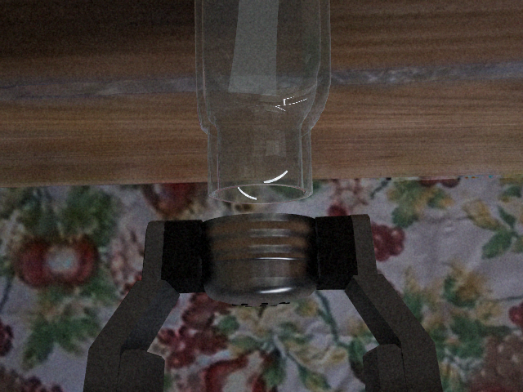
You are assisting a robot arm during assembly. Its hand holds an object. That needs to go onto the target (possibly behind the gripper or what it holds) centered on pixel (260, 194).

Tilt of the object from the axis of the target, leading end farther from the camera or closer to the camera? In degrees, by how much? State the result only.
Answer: farther, 2 degrees
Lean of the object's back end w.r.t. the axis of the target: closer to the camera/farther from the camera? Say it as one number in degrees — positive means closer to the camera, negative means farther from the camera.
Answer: +2
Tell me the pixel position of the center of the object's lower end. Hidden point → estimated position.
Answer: (258, 224)
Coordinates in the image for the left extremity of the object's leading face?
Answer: (200, 226)
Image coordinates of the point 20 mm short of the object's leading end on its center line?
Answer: (260, 297)
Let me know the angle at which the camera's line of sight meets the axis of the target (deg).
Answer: 79 degrees
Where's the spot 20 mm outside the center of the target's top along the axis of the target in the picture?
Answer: (262, 265)
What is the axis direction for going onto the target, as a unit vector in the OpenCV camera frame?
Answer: [-0.02, -0.98, 0.20]
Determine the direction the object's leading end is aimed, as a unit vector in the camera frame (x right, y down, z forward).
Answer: [-0.04, -0.97, 0.24]
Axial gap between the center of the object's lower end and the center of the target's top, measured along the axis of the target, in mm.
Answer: 8.7 mm
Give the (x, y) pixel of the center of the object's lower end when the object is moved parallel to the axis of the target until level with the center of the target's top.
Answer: (257, 194)
